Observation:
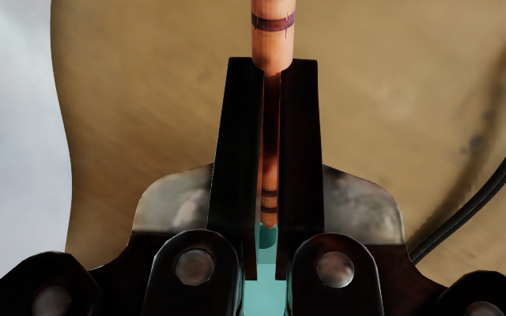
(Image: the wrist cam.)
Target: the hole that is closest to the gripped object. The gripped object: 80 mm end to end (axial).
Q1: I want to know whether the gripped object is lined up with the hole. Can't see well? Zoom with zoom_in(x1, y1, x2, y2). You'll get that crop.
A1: zoom_in(190, 120, 340, 270)
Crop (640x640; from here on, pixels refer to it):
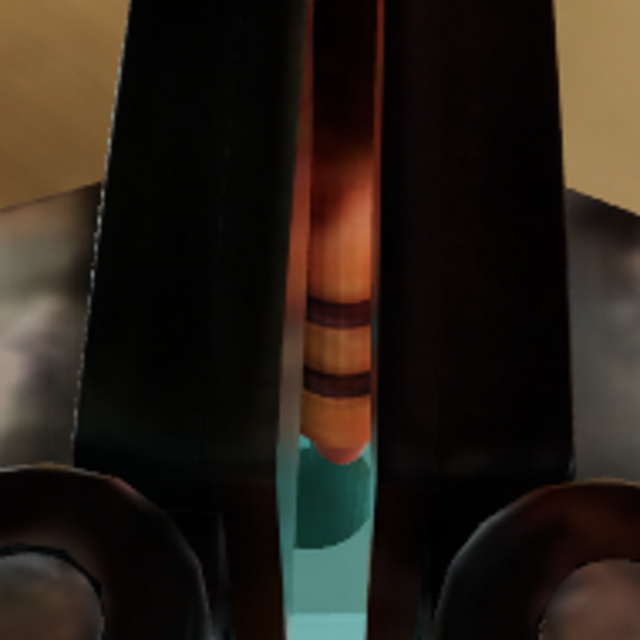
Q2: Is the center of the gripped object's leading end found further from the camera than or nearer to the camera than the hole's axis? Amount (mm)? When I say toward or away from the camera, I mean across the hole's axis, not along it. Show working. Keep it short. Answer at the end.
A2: Leading end at [340, 446], hole at [306, 488]
Gap along the axis ≈ 2.0 mm
Pushed straight in, it lands at [338, 464]
Its miss has a component of 27.2 px further from the camera
Scale that way ≈ 12.78 px/mm
Offset = 27.2 / 12.78 = 2.1 mm
=> further, 2.1 mm
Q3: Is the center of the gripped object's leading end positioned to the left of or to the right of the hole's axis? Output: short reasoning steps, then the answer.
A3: Leading end at [340, 446], hole at [306, 488]
Gap along the axis ≈ 2.0 mm
Pushed straight in, it lands at [338, 464]
Its miss has a component of 29.0 px to the right
Scale that way ≈ 15.53 px/mm
Offset = 29.0 / 15.53 = 1.9 mm
=> right
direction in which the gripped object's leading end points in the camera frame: [0.02, 0.69, 0.72]
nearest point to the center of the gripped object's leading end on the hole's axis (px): [308, 470]
